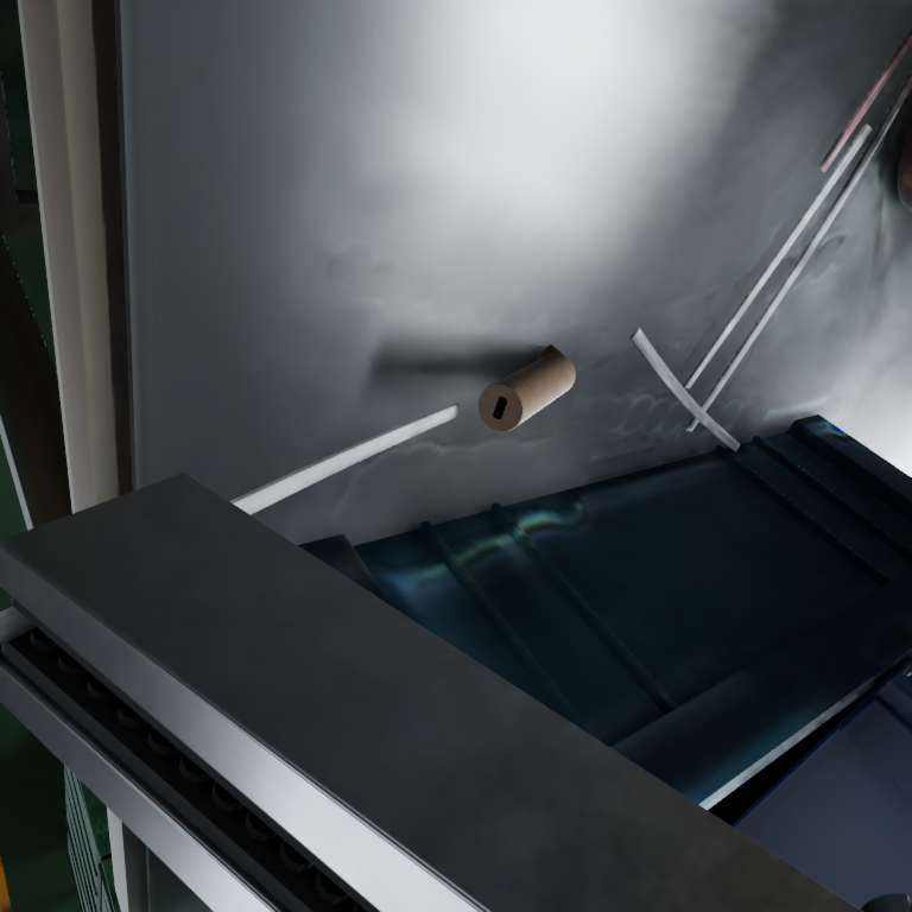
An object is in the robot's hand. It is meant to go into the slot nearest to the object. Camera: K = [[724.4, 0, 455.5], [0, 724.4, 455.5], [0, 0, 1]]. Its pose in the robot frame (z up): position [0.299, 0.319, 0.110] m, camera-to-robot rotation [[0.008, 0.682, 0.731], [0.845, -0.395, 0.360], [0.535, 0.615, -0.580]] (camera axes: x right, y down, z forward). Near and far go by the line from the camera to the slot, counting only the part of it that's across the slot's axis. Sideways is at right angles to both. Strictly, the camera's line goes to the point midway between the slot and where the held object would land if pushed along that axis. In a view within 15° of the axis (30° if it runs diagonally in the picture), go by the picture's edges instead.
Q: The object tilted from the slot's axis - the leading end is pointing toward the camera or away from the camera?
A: away

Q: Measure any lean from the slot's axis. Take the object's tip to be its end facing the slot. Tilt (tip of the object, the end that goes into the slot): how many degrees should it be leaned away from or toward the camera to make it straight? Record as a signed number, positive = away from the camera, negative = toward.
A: -4°

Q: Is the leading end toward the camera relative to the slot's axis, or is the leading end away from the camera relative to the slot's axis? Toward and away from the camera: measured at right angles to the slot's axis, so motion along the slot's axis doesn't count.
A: away

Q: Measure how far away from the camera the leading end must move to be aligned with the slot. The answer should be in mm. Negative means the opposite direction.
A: -8.8

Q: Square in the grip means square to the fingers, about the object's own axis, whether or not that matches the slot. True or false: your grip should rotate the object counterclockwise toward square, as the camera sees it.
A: False

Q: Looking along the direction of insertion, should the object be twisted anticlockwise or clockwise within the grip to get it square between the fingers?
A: clockwise

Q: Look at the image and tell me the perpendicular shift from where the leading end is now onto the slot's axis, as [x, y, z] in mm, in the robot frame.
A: [-3.2, 5.7, 7.4]

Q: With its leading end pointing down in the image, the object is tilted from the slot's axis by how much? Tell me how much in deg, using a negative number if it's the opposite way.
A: 1

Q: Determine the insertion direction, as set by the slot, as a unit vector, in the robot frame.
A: [0.42, 0.80, -0.43]

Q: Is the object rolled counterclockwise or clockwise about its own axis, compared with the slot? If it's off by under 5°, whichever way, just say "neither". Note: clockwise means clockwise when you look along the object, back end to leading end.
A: neither
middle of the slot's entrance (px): [500, 408]
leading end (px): [455, 410]
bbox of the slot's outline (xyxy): [492, 396, 507, 419]
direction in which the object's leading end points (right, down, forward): [0.40, -0.25, 0.88]
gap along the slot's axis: 1.2 mm
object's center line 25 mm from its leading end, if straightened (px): [395, 443]
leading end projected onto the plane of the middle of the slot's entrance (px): [458, 408]
